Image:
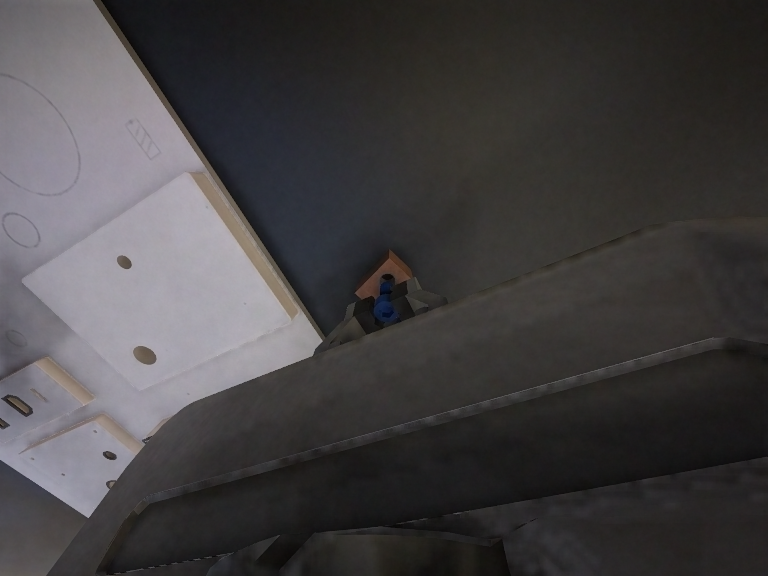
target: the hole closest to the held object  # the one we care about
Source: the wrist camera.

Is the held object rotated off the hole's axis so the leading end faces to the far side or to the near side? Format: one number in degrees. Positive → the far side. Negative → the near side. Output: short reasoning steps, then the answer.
If it were straight, the held object would be seen about 21° from end-on
It's seen about 27° from end-on
Its rear end leans 27 - 21 = 6° to the far side, so its leading end points to the near side
Answer: -6
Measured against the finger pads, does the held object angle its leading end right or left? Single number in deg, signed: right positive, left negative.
0
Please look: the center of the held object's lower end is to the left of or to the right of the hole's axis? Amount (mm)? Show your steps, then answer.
Leading end at (386,287), hole at (387,281)
Gap along the axis ≈ 1.7 mm
Pushed straight in, it lands at (386,286)
Its miss has a component of 0.0 px left
Scale that way ≈ 1.61 px/mm
Offset = 0.0 / 1.61 = 0.0 mm
Answer: 0.0 mm
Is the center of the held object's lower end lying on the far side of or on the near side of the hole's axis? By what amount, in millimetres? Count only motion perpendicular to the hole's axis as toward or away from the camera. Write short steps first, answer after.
Leading end at (386,287), hole at (387,281)
Gap along the axis ≈ 1.7 mm
Pushed straight in, it lands at (386,286)
Its miss has a component of 5.0 px to the far side
Scale that way ≈ 1.51 px/mm
Offset = 5.0 / 1.51 = 3.3 mm
Answer: Far side, 3.3 mm
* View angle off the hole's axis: 20°
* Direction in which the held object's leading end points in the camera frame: [0.04, -0.46, 0.89]
